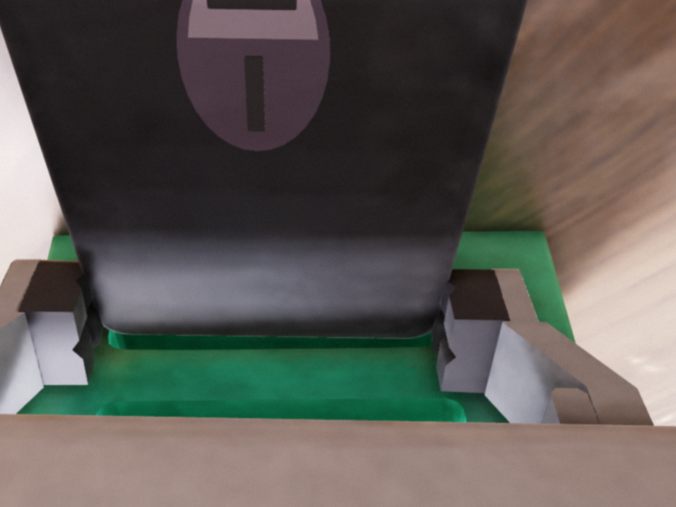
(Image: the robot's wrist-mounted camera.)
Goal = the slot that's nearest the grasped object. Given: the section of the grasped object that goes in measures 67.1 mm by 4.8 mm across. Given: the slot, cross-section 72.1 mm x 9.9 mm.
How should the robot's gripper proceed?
Swing the grasped object's tail end 3 degrees away from the viewer, pivoting on its leading end. Move the grasped object 2 mm to the right and 4 mm away from the viewer. Then push it straight in.
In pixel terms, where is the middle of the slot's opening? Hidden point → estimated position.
[280, 329]
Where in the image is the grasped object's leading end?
[268, 331]
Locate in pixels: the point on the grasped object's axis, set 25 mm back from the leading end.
[266, 254]
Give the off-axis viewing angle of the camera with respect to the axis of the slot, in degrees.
36
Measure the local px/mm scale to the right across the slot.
4.7
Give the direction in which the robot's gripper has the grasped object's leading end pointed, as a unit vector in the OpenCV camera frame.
[-0.01, 0.58, 0.82]
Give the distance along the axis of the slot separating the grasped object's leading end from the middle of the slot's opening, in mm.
5
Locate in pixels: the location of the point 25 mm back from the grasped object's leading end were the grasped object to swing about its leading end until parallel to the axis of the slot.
[264, 248]
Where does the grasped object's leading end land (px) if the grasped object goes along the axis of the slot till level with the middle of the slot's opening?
[269, 346]
